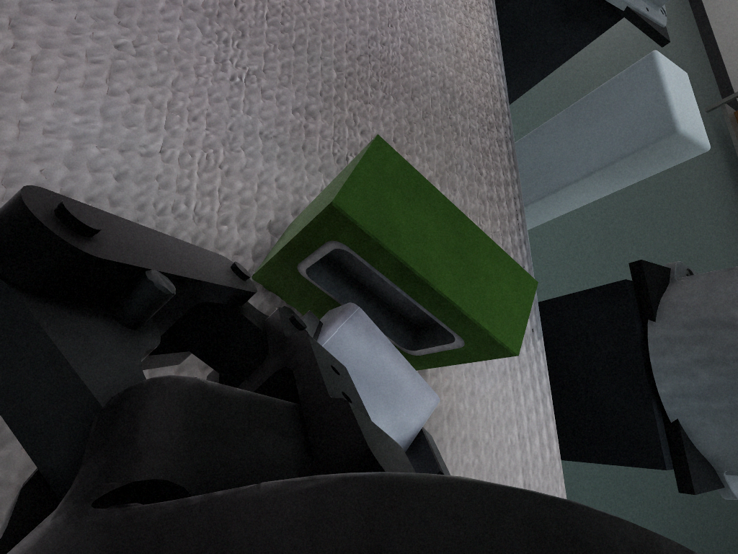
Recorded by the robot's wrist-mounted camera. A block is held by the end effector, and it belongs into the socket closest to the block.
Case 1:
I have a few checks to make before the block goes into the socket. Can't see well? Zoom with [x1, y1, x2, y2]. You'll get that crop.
[170, 130, 500, 460]
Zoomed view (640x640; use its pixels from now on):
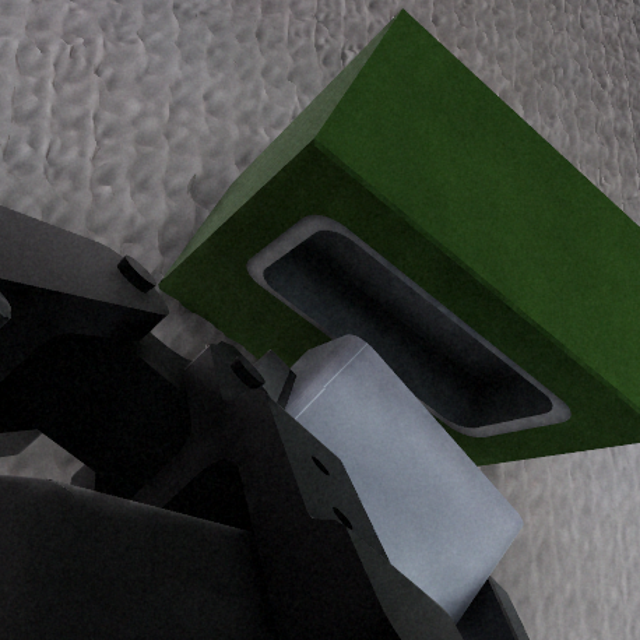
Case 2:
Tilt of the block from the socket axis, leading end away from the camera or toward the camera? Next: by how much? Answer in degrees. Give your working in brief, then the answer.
If it were straight, the block would be seen about 68° from end-on
It's seen about 67° from end-on
Its tail end leans 68 - 67 = 1° toward the camera, so its leading end points away from the camera
=> Away, 1°
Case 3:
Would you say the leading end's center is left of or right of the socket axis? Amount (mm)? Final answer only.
Right, 8.8 mm
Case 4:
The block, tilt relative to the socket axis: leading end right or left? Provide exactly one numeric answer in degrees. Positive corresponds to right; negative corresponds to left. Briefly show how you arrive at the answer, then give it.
Leading end at (410,437)
10 mm back along its center line: (378,475)
If it were straight, that would be at (389,482)
The difference has a component of 12.7 px left
At about 5.4 px/mm, that's 12.7 / 5.4 = 2.4 mm
Its tail end leans asin(2.4 / 10) = 14° that way, so its leading end points right
=> 14
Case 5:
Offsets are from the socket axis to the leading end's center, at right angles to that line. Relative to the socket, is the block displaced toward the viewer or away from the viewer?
Away from the viewer
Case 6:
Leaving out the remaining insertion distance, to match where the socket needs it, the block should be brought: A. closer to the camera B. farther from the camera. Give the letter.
A
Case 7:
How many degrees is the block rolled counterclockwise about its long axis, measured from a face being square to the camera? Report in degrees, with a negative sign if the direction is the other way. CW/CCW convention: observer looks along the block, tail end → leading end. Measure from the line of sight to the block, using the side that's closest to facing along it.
-20
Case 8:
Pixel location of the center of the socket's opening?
(404,340)
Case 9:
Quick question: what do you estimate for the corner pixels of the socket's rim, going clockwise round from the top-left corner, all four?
(254,276), (329,222), (564,409), (461,430)
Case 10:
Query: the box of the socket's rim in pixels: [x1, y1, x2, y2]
[254, 222, 564, 430]
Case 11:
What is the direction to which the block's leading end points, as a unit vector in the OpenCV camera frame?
[0.61, -0.63, 0.49]
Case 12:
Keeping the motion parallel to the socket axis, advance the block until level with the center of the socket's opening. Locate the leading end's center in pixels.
(428,397)
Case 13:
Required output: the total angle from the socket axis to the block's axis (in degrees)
14°
